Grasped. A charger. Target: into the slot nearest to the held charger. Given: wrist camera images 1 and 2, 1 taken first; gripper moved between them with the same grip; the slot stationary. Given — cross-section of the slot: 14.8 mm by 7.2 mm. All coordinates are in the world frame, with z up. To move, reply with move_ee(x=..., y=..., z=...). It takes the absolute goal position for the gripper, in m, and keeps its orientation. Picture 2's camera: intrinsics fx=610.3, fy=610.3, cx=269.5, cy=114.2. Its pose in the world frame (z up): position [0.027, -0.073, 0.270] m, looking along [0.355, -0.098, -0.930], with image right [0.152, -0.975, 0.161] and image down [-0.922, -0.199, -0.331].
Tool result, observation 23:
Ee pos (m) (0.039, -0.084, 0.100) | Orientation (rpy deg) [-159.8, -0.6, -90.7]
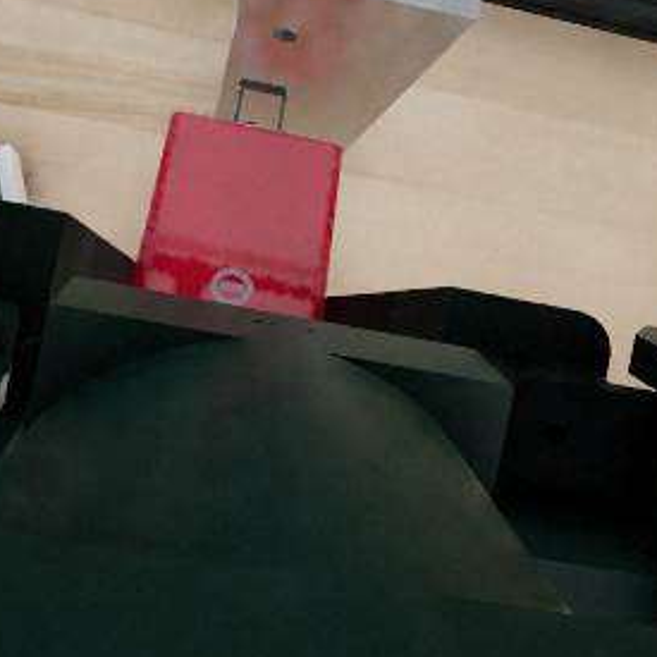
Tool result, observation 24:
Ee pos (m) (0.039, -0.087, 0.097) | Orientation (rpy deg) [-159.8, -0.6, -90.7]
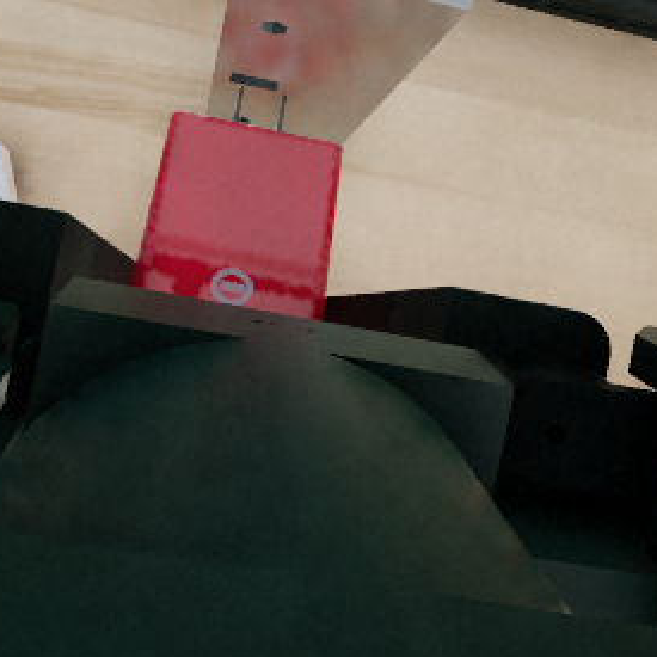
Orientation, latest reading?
[-159.8, -0.6, -90.7]
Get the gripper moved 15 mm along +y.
move_ee(x=0.039, y=-0.072, z=0.097)
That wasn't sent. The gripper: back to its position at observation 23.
move_ee(x=0.039, y=-0.084, z=0.100)
